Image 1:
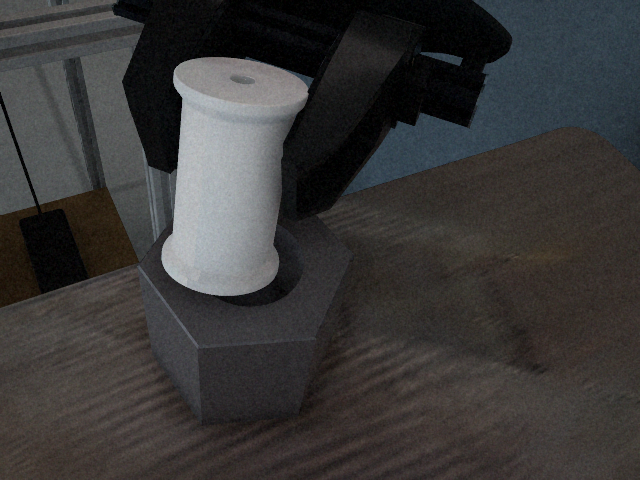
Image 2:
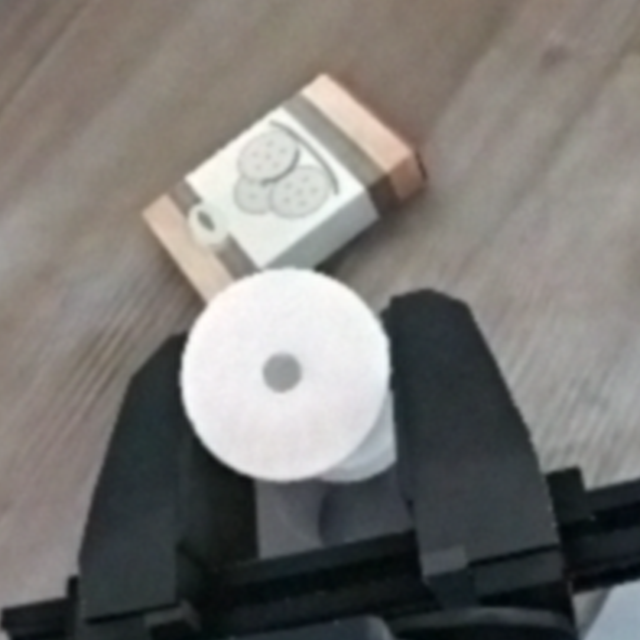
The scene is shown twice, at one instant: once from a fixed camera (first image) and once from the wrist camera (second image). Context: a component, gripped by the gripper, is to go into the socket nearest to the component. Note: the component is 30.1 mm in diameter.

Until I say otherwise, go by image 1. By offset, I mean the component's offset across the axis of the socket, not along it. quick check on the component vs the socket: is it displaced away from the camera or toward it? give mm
toward the camera, 8 mm

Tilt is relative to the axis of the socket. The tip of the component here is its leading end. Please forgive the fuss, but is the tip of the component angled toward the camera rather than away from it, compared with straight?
Yes

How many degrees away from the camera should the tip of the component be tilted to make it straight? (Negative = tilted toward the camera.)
20°

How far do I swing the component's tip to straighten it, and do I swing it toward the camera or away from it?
20°, away from the camera

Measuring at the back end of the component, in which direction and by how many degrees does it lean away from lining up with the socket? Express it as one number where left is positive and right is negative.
-5°

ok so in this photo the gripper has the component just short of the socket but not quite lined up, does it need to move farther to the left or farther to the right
farther to the right
